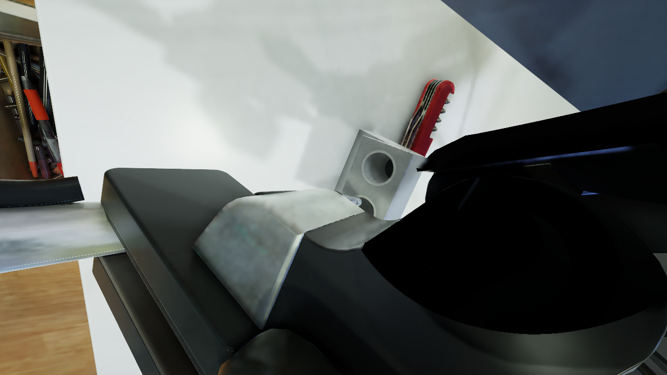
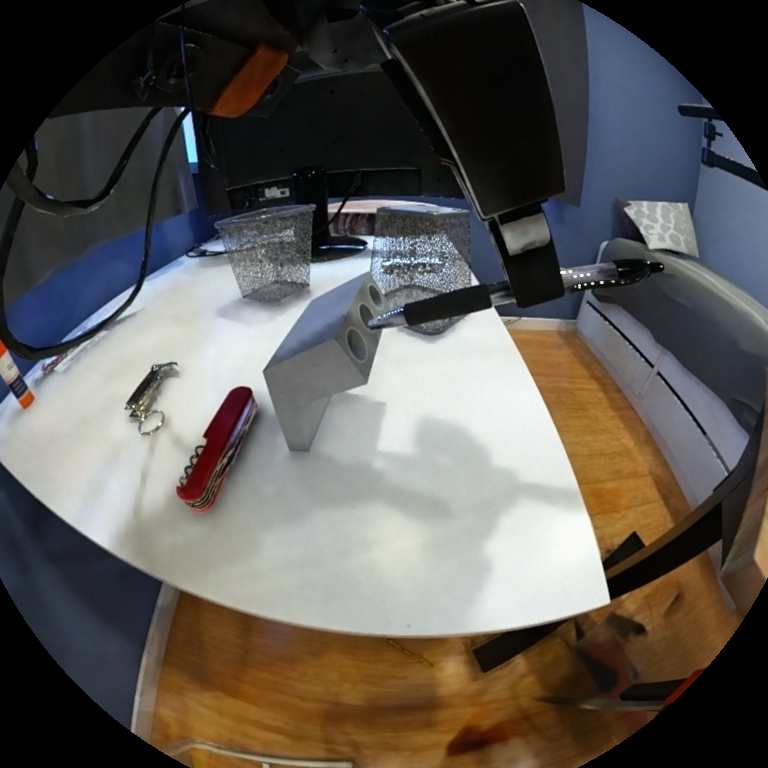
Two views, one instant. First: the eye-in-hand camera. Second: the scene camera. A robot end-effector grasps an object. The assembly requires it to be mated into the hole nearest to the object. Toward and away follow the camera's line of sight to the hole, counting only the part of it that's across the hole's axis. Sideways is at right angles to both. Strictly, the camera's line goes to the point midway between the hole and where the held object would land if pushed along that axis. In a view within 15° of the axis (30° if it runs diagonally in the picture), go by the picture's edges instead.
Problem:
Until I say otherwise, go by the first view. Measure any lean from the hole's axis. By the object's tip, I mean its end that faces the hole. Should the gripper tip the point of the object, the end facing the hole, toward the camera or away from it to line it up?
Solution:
Away from it

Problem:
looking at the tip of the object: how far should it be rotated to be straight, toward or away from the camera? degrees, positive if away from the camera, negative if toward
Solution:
+4°

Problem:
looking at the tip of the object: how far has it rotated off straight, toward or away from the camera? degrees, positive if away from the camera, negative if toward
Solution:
-4°

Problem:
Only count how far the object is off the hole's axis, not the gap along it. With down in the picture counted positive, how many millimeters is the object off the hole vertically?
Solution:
-4.9 mm

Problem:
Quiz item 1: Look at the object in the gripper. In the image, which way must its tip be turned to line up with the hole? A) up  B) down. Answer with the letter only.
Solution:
A

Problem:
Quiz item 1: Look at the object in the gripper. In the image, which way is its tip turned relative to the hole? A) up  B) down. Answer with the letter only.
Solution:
B
